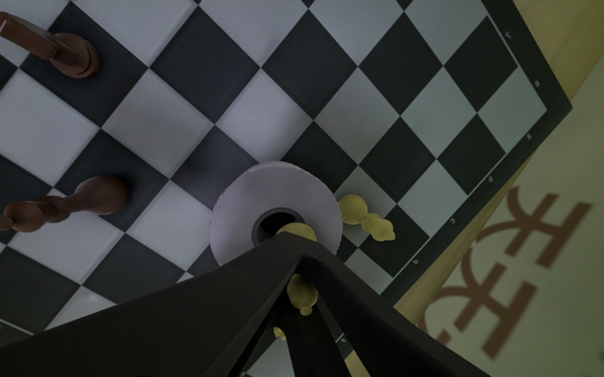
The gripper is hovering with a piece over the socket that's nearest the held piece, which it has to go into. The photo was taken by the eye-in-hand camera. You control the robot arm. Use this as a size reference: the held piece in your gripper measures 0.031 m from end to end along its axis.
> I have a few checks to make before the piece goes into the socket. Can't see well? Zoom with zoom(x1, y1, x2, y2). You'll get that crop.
zoom(210, 150, 350, 290)
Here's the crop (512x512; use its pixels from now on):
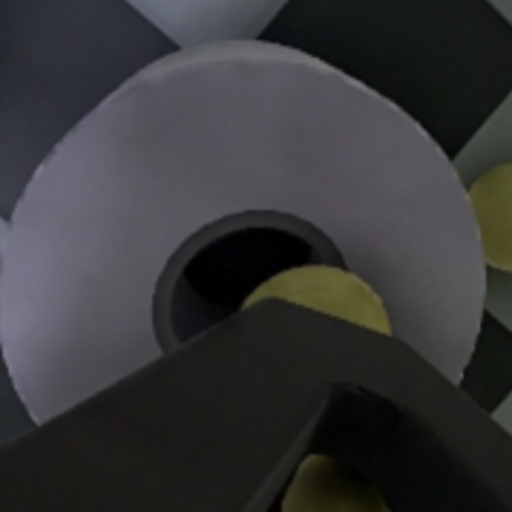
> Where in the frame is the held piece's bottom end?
(309, 334)
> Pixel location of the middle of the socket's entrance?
(253, 304)
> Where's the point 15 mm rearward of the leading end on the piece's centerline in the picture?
(318, 425)
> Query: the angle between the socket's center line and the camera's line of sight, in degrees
23
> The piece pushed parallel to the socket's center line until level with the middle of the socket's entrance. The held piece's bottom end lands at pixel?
(307, 328)
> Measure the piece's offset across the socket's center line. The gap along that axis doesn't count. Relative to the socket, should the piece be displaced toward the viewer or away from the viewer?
Toward the viewer
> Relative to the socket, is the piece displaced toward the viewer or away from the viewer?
Away from the viewer
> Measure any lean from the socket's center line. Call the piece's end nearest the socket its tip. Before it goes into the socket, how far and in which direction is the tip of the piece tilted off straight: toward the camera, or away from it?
5° toward the camera
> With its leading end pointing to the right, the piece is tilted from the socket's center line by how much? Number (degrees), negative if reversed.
5
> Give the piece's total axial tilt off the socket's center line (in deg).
7
